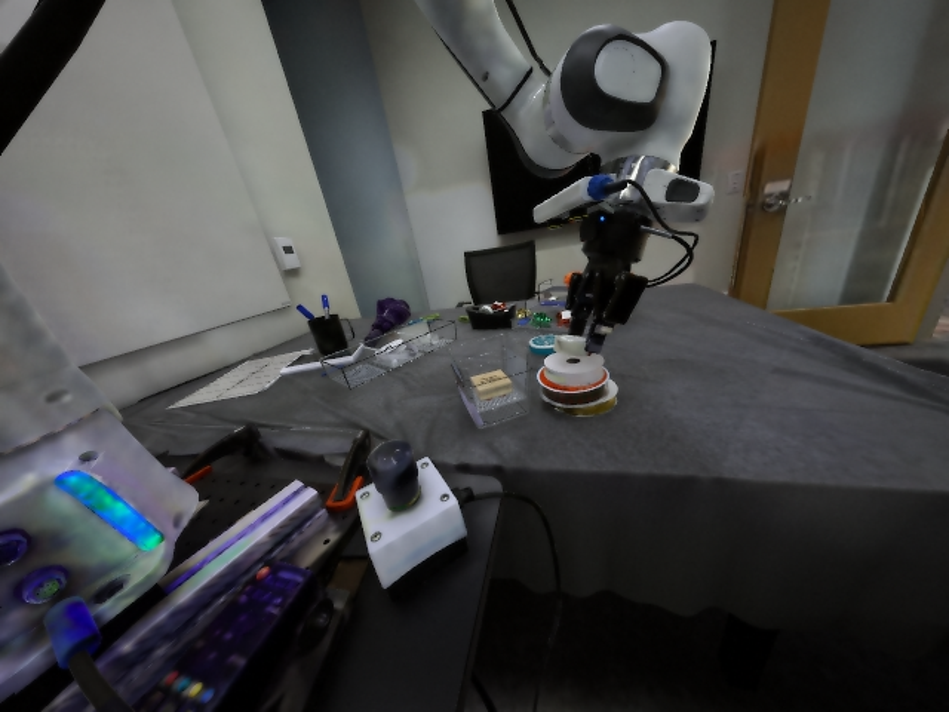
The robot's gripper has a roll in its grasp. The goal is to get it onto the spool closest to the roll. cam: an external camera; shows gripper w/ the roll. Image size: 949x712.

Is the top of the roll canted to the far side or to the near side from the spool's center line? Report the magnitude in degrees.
Far side, 9 deg
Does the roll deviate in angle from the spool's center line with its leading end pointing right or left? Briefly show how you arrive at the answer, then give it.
Leading end at [572, 351]
10 mm back along its center line: [573, 344]
If it were straight, that would be at [572, 344]
The difference has a component of 1.2 px right
At about 0.74 px/mm, that's 1.2 / 0.74 = 1.6 mm
Its top leans asin(1.6 / 10) = 9° that way, so its leading end points left
=> Left
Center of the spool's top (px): [573, 360]
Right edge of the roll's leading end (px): [592, 353]
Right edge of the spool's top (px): [604, 359]
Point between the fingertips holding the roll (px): [580, 348]
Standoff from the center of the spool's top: 14.0 mm
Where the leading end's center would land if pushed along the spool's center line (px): [573, 360]
